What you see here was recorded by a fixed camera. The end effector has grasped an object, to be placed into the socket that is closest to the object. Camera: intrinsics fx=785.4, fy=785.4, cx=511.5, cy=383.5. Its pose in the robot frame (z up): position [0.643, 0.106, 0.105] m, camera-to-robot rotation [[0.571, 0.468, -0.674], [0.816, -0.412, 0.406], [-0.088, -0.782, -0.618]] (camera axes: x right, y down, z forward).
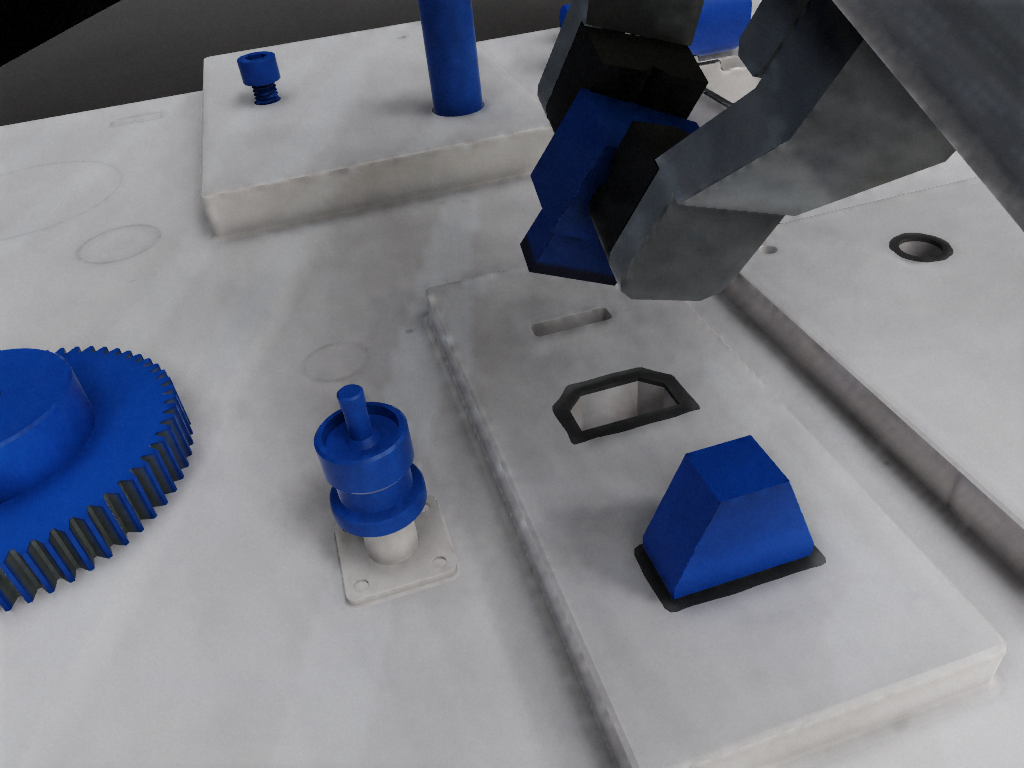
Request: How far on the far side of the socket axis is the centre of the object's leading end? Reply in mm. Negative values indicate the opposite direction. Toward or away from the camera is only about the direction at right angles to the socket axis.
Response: 4
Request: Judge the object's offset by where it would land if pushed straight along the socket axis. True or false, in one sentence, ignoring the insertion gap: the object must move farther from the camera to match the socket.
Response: False, it must not move farther from the camera.
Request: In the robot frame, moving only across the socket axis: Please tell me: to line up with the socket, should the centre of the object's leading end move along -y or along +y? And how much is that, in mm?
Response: +y, 4 mm
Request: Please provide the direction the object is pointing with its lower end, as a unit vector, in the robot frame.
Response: [-0.44, -0.31, -0.84]
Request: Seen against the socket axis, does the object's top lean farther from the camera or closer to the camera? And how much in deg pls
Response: closer, 10 degrees
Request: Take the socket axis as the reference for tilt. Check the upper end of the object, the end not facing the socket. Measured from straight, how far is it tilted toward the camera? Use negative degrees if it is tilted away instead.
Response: 10°
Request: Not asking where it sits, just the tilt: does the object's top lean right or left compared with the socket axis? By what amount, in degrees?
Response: right, 31 degrees
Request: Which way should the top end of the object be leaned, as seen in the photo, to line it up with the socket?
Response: Left
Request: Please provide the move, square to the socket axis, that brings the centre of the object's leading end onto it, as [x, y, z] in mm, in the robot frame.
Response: [8.6, 4.0, 0.0]
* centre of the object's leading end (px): (566, 260)
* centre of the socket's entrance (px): (620, 400)
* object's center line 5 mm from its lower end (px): (581, 238)
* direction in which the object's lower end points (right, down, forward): [-0.43, 0.58, 0.69]
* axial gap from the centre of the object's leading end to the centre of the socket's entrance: 26 mm
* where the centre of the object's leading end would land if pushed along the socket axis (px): (573, 386)
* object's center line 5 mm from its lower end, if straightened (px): (565, 232)
